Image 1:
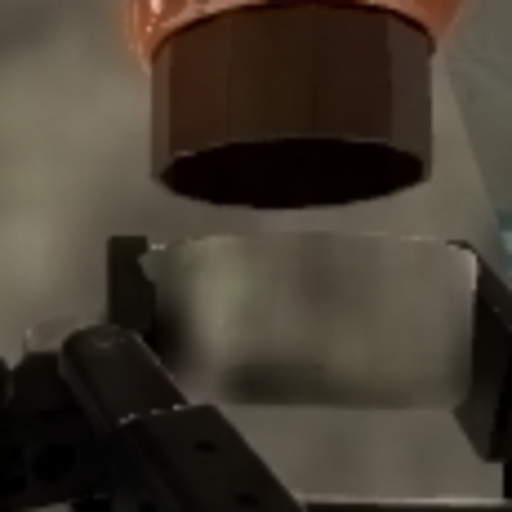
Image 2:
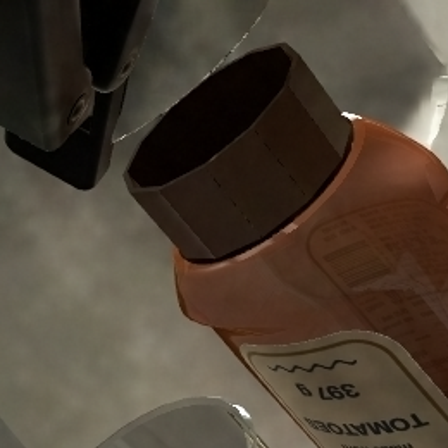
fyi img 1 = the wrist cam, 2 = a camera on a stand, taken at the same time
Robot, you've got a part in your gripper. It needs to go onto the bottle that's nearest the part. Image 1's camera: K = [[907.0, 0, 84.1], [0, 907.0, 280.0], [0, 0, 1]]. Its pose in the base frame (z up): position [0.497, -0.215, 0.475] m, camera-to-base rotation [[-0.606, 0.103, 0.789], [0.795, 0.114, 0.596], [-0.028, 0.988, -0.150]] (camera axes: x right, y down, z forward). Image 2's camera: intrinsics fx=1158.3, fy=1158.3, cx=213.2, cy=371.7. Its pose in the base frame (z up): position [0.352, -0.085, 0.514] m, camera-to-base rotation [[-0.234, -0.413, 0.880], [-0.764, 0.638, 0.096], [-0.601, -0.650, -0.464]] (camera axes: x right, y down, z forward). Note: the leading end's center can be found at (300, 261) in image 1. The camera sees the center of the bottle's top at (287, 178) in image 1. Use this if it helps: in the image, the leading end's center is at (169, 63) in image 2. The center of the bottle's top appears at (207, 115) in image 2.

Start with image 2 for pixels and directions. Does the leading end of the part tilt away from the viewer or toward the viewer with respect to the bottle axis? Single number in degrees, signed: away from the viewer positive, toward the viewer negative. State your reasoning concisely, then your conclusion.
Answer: If it were straight, the part would be seen about 75° from end-on
It's seen about 76° from end-on
Its back end leans 76 - 75 = 1° away from the viewer, so its leading end points toward the viewer
Answer: -1
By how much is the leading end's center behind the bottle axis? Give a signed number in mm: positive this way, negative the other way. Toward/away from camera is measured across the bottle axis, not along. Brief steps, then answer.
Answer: Image 2: leading end at (169, 63), bottle at (207, 115)
Image 1: leading end at (300, 261), bottle at (287, 178)
Let g be the gap along the axis, d the offset away from image 2's camera, and s the offset to the right in image 2
s ≈ 0.7 mm
In image 2 it looks 13.3 mm out along the axis: 0.95 g + 0.31 d = 13.3
In image 1 it looks 2.1 mm across the axis (right is positive): -0.79 d - 0.61 s = 2.1
Solving: g = 15.0 mm, d = -3.2 mm
Answer: -3.2
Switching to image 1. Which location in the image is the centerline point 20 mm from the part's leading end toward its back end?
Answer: (300, 381)
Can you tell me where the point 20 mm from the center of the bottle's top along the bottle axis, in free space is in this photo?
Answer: (288, 293)
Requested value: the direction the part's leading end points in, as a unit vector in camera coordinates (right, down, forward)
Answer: [0.04, -0.99, 0.14]
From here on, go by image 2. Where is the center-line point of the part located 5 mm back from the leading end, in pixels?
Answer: (154, 44)
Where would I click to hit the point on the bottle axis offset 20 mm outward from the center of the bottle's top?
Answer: (150, 43)
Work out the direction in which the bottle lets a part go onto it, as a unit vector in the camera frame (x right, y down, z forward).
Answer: [0.60, 0.65, 0.46]
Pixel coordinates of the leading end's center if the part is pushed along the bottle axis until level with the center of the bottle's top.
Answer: (212, 117)
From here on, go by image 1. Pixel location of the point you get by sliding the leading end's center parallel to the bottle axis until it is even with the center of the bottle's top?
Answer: (300, 174)
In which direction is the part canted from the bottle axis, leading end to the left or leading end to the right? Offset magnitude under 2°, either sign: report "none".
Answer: none
